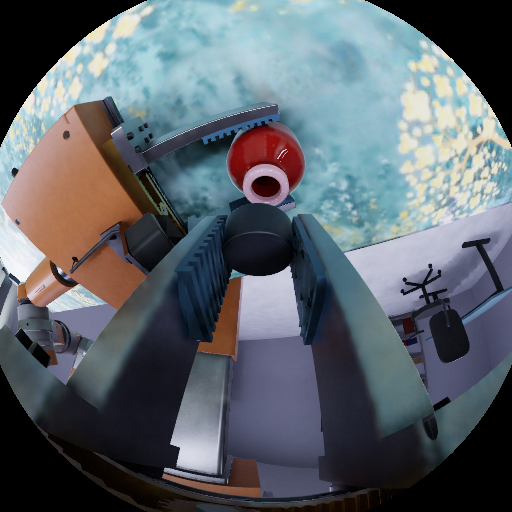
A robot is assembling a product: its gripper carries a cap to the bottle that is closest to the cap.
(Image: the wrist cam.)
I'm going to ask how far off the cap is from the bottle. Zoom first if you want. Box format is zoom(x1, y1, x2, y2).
zoom(190, 160, 340, 310)
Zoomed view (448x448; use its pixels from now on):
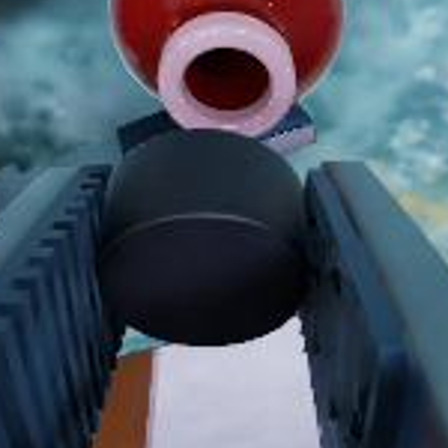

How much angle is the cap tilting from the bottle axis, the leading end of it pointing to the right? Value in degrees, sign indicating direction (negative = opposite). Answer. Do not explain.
0.0

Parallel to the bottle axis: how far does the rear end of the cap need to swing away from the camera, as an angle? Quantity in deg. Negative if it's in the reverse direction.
1.1

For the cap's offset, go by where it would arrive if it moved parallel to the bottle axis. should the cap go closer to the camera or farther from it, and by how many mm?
closer to the camera, 2.9 mm

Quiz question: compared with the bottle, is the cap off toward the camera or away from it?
Away from it

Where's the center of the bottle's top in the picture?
[226, 89]

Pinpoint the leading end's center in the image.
[205, 207]

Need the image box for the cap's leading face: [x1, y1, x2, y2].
[106, 126, 304, 271]

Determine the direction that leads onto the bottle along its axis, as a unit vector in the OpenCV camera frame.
[0.04, -0.80, 0.60]

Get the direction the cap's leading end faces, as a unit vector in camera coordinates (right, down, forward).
[0.04, -0.78, 0.62]

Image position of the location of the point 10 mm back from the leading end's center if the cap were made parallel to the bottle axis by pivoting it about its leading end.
[202, 267]

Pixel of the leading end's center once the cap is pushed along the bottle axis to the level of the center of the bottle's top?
[210, 104]

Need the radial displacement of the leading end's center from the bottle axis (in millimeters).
3.8 mm

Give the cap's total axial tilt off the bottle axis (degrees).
1.1 degrees
